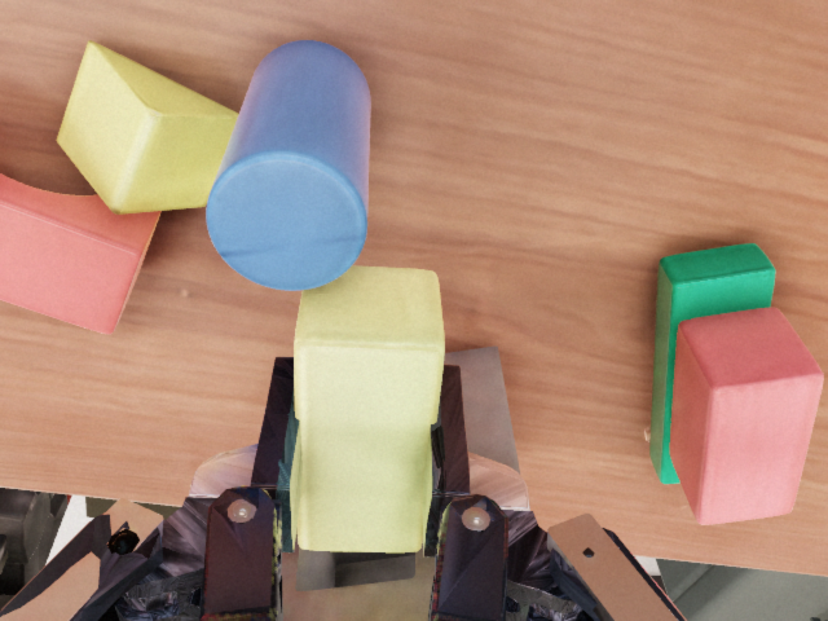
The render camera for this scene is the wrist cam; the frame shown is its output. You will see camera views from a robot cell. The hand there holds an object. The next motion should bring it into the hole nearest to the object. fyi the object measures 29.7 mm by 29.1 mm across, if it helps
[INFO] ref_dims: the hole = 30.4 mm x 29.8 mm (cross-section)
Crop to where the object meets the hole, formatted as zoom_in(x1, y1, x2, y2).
zoom_in(130, 141, 610, 621)
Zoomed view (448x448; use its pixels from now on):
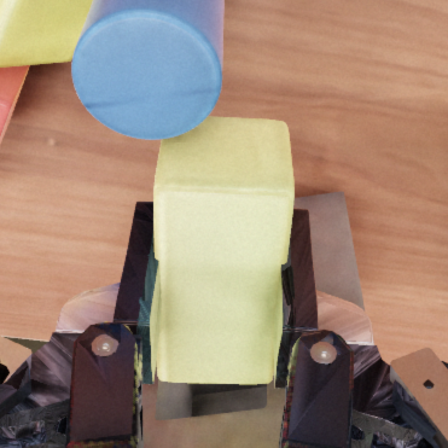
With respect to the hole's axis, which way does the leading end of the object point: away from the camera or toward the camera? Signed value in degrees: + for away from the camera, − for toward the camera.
-1
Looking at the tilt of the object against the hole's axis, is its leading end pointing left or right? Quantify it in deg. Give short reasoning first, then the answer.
Leading end at (217,340)
50 mm back along its center line: (224,188)
If it were straight, that would be at (170,203)
The difference has a component of 56.1 px right
At about 4.48 px/mm, that's 56.1 / 4.48 = 12.5 mm
Its back end leans asin(12.5 / 50) = 14° that way, so its leading end points left
Answer: left, 14 degrees
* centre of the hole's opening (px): (212,364)
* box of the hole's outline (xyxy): [154, 313, 267, 421]
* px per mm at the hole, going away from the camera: 3.0
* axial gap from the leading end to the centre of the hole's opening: 9.7 mm
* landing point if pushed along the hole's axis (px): (224,361)
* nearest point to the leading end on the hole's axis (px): (204,343)
